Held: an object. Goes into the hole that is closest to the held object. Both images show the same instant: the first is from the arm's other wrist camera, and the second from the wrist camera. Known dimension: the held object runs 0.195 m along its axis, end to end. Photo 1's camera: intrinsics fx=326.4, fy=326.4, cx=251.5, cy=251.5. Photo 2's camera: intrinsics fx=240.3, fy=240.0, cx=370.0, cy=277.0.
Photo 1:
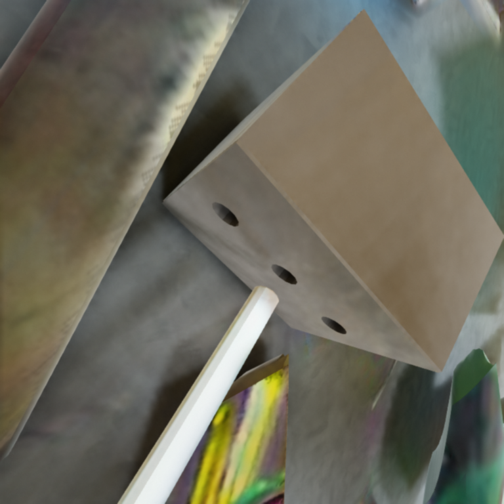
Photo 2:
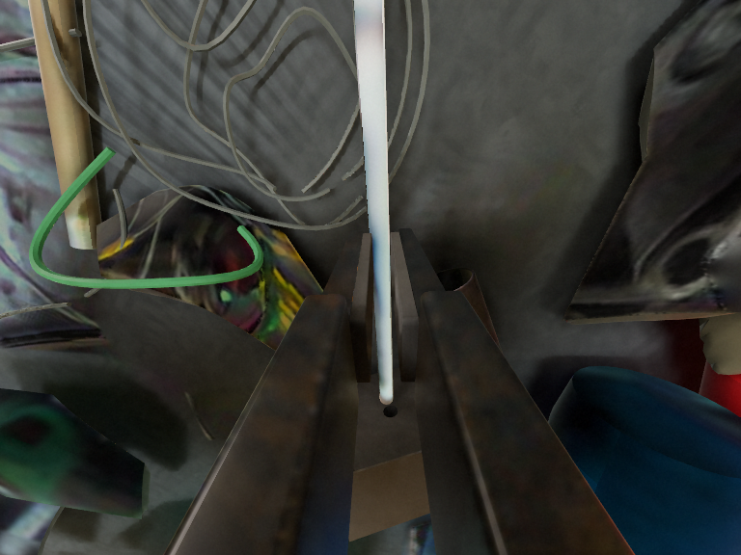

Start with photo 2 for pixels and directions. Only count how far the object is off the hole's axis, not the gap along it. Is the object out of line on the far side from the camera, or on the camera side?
On the far side from the camera, 2.9 mm.

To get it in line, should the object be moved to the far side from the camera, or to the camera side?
To the camera side, 2.9 mm.

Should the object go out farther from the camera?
No

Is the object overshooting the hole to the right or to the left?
left

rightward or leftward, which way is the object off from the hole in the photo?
leftward

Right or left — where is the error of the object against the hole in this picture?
Left

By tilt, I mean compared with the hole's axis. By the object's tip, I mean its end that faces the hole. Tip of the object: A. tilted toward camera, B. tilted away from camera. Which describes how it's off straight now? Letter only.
B

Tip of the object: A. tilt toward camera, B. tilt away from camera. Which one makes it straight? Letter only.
A

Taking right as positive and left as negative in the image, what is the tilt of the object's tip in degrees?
-4°

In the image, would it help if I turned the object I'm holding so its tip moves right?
Yes
